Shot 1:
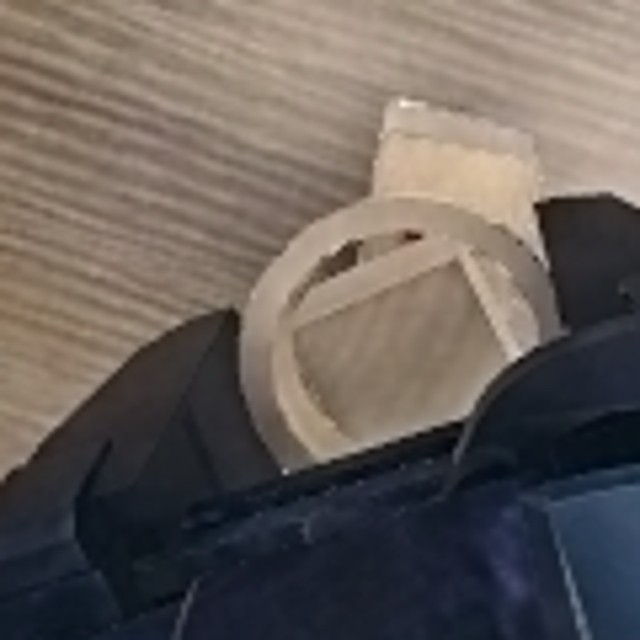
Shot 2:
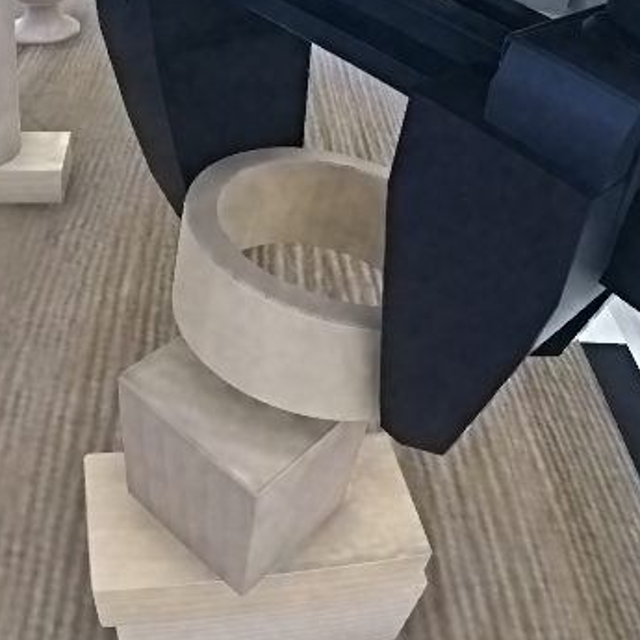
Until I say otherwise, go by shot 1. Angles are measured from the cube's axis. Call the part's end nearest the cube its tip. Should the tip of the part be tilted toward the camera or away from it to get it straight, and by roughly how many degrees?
Toward the camera, 5°
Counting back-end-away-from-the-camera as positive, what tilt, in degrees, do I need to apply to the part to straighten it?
5 degrees
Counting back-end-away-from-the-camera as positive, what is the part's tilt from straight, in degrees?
-5 degrees
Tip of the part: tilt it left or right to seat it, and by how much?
Left by 2°
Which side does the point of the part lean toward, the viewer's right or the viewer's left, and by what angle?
The viewer's right, 2°
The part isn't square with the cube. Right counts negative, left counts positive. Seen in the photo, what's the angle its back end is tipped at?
2°
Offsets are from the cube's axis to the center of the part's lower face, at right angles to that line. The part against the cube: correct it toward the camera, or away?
away
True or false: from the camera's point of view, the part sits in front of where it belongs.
True
